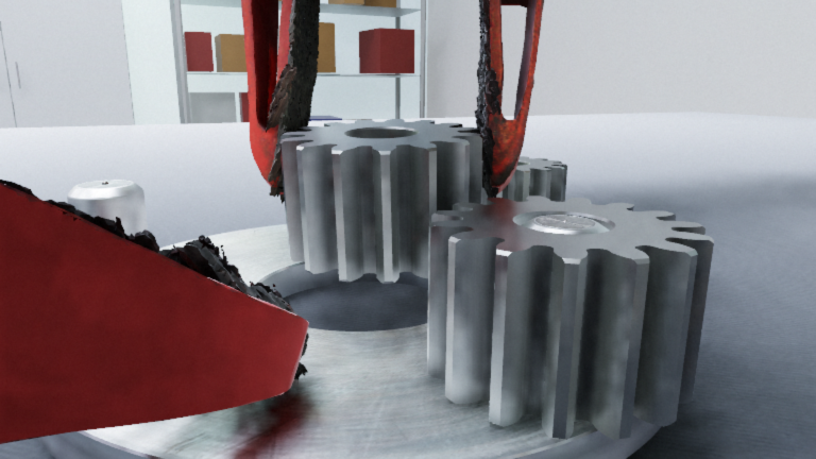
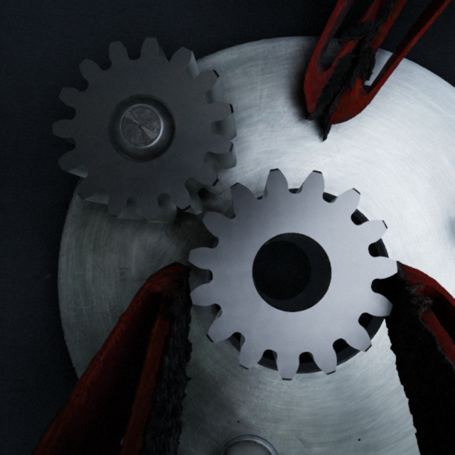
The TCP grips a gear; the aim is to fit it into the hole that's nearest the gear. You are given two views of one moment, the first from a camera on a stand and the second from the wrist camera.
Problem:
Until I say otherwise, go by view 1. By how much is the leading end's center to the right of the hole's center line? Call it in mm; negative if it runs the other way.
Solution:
+4.7
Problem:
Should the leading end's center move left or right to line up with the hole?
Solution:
left
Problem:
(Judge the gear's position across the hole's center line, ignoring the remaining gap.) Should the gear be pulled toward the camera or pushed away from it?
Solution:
pushed
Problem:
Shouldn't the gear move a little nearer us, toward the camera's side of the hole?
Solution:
No
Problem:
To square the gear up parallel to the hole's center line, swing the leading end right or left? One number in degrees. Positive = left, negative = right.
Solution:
+1
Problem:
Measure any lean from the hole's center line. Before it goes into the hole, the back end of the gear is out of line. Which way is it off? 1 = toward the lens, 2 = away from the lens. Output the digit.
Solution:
1
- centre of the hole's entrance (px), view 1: (364, 286)
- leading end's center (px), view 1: (385, 246)
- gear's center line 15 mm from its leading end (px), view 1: (383, 180)
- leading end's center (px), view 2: (281, 270)
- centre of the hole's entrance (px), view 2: (298, 280)
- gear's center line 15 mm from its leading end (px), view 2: (286, 271)
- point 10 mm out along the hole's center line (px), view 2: (302, 285)
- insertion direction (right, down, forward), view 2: [0.05, 0.01, 1.00]
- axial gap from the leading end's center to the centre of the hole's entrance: 11.0 mm
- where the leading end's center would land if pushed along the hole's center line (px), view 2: (278, 266)
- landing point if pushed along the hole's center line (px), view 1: (385, 292)
